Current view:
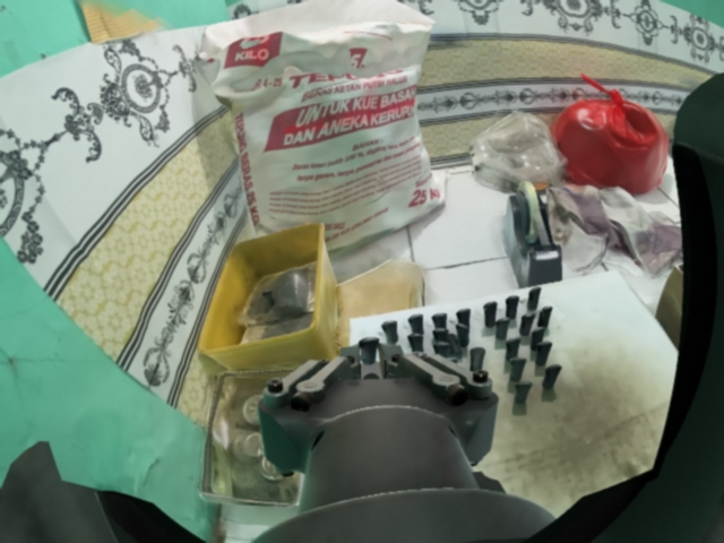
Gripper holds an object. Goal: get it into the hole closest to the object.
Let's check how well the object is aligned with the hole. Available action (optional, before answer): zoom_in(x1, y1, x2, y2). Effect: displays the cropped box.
zoom_in(320, 280, 440, 400)
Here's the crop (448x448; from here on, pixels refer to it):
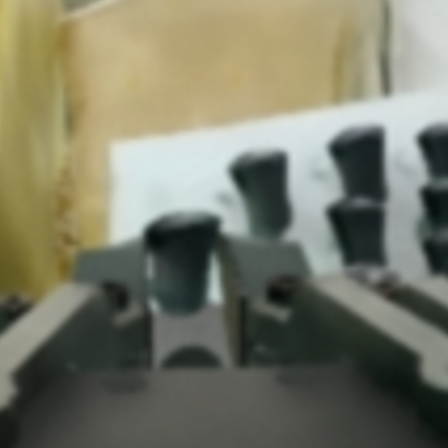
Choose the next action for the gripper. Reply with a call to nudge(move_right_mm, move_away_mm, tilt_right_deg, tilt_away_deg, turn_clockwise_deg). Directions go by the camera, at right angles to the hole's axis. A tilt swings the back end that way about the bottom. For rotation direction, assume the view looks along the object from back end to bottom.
nudge(-4.3, -5.4, -12, 4, 0)
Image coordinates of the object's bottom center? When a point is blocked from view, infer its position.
(180, 293)
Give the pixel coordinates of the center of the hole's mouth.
(189, 373)
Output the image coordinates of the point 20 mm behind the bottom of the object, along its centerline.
(182, 234)
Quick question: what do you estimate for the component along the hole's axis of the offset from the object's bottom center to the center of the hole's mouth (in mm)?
21 mm
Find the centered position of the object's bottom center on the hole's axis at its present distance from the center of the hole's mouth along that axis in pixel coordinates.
(168, 323)
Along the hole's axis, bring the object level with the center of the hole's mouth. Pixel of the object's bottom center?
(200, 344)
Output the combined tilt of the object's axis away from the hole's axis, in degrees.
12°
